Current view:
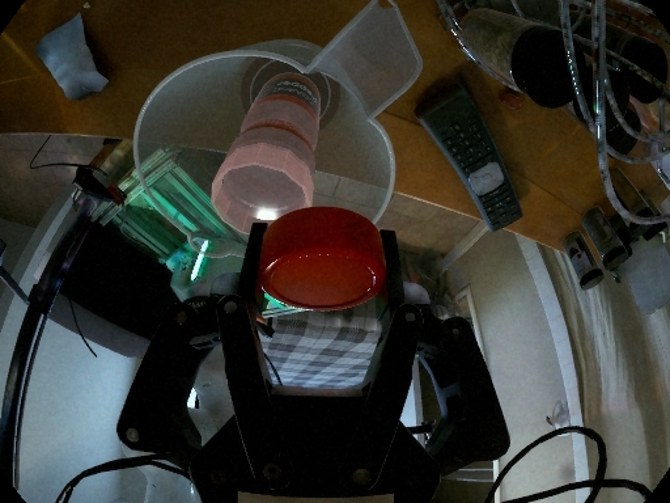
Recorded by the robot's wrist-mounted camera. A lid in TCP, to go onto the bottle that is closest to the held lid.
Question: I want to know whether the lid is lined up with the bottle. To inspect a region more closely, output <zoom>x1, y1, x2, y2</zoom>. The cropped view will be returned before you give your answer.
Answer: <zoom>200, 60, 510, 370</zoom>
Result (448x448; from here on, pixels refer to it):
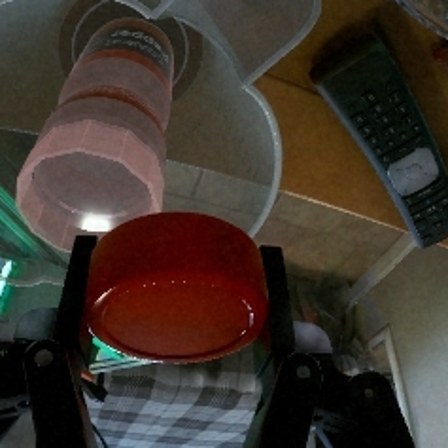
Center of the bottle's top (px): [85, 210]
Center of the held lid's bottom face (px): [175, 273]
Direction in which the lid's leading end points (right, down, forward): [-0.03, -0.80, 0.61]
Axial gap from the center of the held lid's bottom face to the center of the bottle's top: 14 mm
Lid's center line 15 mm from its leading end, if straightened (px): [174, 313]
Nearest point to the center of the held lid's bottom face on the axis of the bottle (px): [77, 243]
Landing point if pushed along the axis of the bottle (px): [177, 239]
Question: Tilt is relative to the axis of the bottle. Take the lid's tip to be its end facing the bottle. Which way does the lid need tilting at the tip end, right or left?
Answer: Right
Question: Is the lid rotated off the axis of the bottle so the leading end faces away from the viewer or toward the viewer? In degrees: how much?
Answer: Away, 1 deg
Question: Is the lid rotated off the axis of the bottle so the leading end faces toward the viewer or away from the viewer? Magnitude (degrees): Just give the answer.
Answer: Away, 1 deg
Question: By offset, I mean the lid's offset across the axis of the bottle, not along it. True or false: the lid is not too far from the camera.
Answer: False
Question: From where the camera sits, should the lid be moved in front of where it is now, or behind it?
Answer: in front
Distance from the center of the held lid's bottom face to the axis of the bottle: 32 mm
